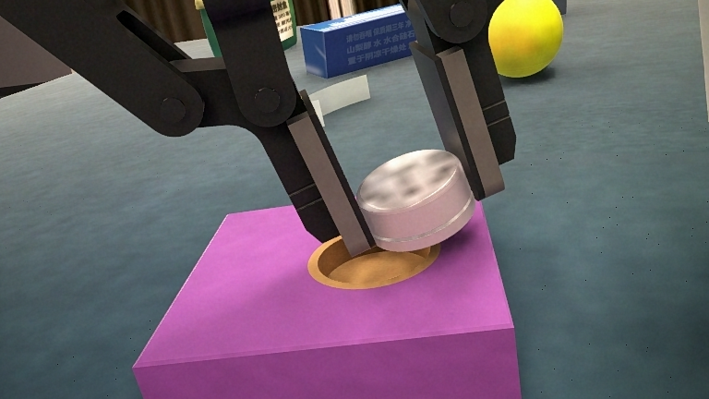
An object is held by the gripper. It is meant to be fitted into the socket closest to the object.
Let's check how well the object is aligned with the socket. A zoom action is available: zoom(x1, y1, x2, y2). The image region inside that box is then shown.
zoom(250, 29, 620, 399)
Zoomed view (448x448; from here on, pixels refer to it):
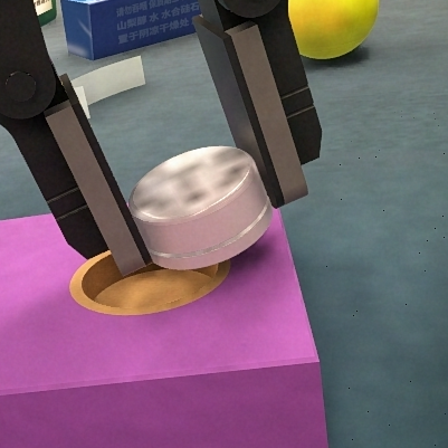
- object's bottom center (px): (207, 227)
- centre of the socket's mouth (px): (149, 272)
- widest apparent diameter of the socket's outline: 138 px
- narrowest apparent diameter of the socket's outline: 63 px
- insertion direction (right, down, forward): [0.18, 0.91, 0.37]
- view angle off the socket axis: 63 degrees
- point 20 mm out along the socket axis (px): (132, 185)
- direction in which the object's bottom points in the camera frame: [0.36, 0.81, 0.46]
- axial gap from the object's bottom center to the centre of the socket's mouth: 7.7 mm
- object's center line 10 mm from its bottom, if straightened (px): (201, 183)
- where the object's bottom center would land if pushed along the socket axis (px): (213, 260)
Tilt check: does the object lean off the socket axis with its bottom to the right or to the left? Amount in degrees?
11 degrees right
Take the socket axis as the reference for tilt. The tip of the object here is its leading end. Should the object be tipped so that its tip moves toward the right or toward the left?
Its tip should move toward the left.
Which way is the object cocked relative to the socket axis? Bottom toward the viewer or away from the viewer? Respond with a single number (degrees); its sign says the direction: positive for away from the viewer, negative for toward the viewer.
7
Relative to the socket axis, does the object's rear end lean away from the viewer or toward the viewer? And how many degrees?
7 degrees toward
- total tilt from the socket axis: 13 degrees
